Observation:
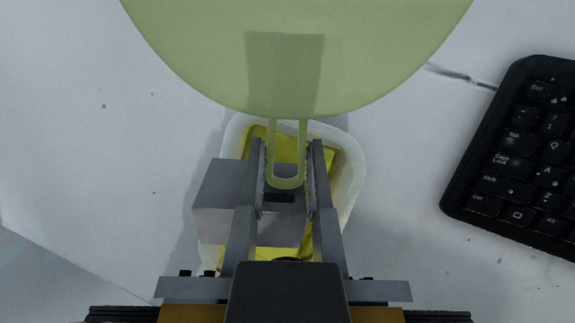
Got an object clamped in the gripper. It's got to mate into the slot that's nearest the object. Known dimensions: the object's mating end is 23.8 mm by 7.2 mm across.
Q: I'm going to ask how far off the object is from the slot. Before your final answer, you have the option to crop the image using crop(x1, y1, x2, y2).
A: crop(200, 30, 380, 210)
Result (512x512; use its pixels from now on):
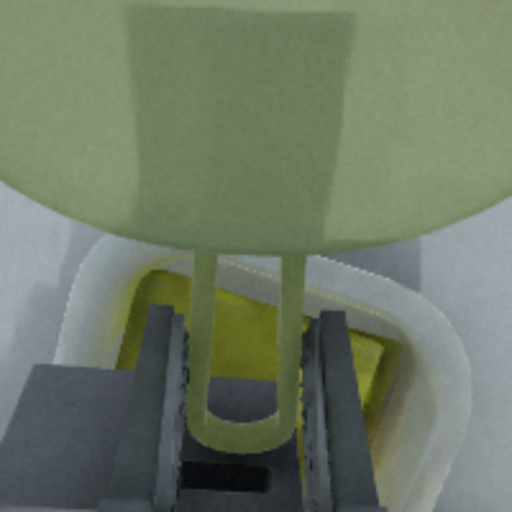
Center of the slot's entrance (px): [214, 476]
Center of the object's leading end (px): [240, 444]
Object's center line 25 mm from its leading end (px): [244, 364]
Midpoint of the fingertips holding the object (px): [246, 336]
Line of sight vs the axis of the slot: 42°
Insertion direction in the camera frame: [-0.11, 0.77, 0.63]
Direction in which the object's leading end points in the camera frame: [-0.04, 0.71, 0.70]
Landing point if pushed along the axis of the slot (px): [239, 450]
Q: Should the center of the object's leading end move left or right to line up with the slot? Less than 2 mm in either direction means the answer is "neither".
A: Left
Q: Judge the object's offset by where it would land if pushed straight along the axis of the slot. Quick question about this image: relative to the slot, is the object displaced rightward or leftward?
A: It's displaced rightward.
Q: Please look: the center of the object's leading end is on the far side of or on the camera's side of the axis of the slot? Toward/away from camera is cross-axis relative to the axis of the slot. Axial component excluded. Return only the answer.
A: Far side
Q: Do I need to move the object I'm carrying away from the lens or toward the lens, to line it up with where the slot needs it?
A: I need to move it toward the lens.
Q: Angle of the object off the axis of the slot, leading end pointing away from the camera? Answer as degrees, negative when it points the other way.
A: 6
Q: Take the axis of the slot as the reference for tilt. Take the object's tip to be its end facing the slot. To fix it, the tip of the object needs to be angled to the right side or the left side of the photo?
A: It needs to be angled to the left side.
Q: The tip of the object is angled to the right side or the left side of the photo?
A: It is angled to the right side.
